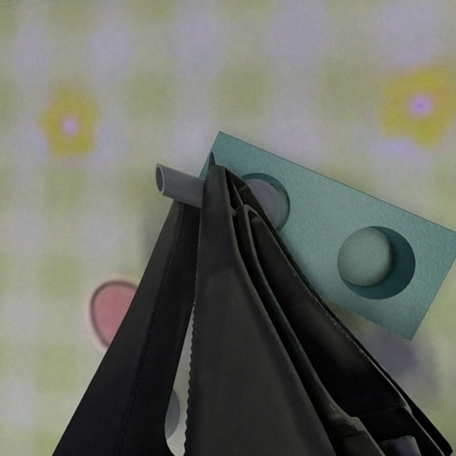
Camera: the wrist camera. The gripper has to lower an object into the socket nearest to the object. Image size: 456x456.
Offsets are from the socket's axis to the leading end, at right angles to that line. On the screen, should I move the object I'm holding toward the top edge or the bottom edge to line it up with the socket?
top
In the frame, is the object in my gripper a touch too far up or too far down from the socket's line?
down
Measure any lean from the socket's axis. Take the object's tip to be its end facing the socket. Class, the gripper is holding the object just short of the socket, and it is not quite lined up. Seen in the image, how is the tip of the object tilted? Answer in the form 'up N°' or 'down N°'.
down 6°
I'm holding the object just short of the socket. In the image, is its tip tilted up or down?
Down
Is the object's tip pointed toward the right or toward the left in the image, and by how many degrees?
Toward the right, 16°
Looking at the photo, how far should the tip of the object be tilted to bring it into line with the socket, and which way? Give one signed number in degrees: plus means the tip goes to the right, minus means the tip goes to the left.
-16°
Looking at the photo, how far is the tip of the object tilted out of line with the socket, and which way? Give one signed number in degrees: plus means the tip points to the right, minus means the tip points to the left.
16°
